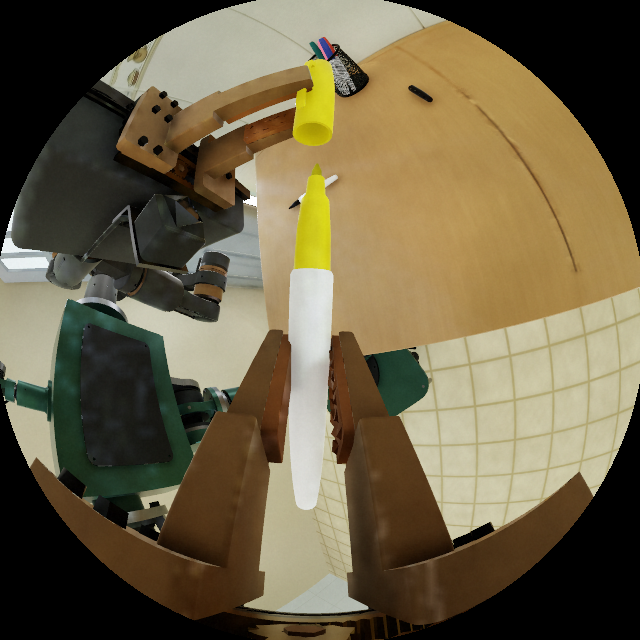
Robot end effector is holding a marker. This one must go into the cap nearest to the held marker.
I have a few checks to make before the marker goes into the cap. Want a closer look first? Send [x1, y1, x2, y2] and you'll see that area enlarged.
[210, 70, 390, 250]
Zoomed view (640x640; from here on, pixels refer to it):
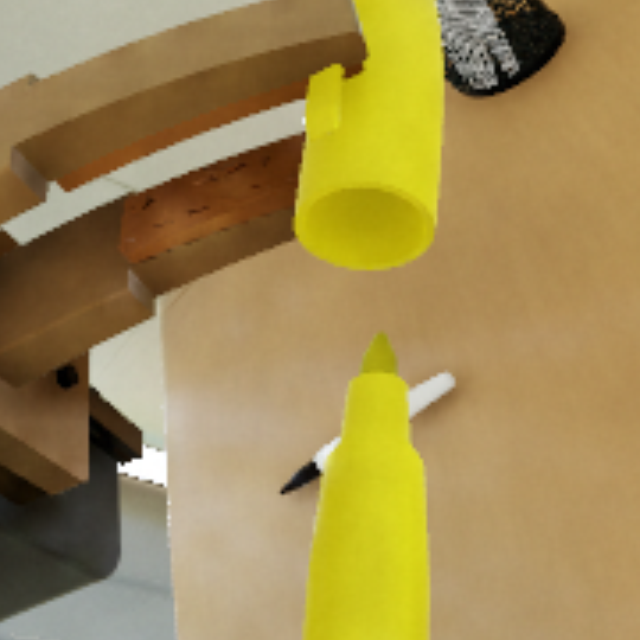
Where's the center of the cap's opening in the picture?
(364, 227)
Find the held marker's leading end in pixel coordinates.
(381, 335)
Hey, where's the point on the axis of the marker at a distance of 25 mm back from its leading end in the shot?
(368, 584)
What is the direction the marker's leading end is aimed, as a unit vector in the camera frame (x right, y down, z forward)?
[0.04, -1.00, -0.07]
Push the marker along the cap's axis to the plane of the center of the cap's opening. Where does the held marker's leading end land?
(388, 244)
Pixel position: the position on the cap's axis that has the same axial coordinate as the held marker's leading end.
(355, 318)
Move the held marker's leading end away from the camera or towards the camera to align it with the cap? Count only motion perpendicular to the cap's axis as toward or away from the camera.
Towards
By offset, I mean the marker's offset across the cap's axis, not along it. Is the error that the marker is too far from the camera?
Yes
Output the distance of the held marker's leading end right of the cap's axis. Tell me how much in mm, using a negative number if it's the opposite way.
2.4
